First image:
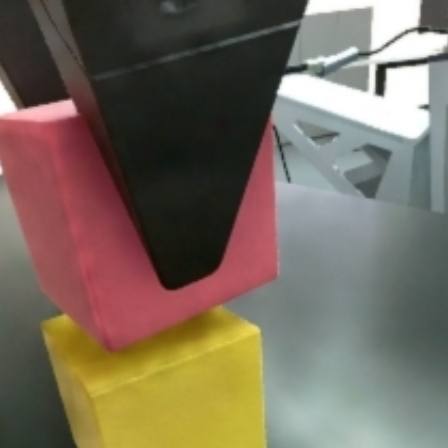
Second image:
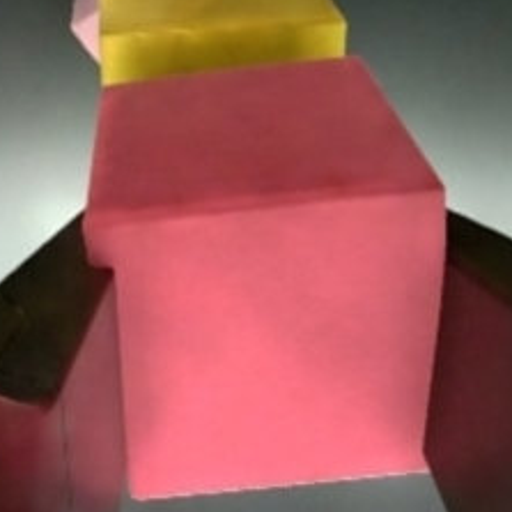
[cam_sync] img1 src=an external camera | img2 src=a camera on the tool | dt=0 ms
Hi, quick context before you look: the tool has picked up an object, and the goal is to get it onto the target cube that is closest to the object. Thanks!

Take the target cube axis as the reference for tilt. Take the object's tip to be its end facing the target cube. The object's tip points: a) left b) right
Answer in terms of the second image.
b
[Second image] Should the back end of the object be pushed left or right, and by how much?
Right, 2°
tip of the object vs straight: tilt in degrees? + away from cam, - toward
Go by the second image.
+3°
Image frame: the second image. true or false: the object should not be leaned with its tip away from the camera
true
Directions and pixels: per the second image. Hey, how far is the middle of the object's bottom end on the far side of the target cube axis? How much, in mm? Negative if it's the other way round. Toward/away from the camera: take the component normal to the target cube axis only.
4.5
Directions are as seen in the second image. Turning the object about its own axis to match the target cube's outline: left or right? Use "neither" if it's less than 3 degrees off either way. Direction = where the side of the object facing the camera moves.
Right
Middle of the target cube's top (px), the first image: (140, 323)
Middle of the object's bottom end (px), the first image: (152, 287)
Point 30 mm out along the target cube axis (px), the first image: (112, 170)
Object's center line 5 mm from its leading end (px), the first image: (148, 264)
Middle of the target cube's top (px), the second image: (224, 136)
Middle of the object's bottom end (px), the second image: (239, 184)
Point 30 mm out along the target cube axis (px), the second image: (259, 265)
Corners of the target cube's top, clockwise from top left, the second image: (97, 33), (348, 18), (337, 227), (113, 242)
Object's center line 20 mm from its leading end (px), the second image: (256, 269)
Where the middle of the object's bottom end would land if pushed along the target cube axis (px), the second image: (233, 161)
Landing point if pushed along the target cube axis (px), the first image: (157, 315)
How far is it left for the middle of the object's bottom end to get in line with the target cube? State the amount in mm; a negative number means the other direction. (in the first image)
3.6
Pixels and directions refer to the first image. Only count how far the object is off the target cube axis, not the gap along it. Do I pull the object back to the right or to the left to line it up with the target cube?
left
